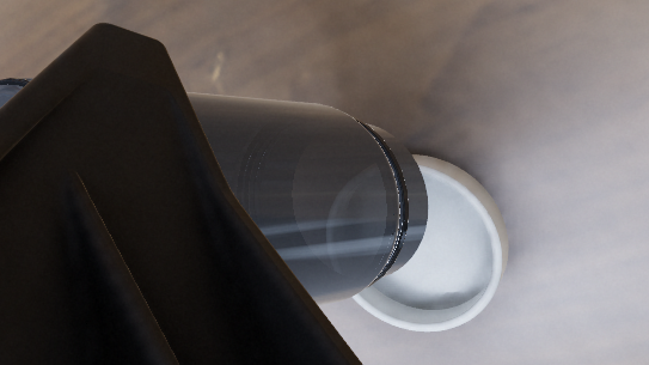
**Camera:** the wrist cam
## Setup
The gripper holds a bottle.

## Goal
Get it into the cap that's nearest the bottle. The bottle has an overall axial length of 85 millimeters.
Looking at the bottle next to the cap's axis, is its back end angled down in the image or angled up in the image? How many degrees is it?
9° up

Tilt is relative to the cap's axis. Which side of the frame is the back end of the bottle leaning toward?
Left

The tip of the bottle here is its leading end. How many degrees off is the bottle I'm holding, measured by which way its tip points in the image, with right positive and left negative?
17°

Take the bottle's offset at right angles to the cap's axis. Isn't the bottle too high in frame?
Yes

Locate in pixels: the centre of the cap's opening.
(408, 247)

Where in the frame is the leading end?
(355, 199)

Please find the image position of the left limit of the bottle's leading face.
(292, 188)

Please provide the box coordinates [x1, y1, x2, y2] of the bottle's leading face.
[292, 122, 428, 279]

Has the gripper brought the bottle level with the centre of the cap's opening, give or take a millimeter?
no

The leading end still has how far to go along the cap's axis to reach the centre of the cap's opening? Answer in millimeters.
17.1 mm

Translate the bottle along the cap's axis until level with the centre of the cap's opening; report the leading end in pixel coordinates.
(377, 181)
